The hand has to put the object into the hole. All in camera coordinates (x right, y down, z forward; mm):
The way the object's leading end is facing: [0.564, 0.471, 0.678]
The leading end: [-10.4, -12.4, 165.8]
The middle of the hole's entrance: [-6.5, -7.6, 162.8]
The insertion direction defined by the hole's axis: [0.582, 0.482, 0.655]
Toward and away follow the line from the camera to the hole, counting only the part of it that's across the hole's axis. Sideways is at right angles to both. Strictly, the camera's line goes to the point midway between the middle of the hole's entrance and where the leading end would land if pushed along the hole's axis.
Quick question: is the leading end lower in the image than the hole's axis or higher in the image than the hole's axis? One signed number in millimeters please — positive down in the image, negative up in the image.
-1.1

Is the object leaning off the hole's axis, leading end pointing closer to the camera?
No

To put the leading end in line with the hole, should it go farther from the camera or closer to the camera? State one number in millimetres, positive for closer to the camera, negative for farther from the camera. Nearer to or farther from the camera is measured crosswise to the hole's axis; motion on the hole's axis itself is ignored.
6.3
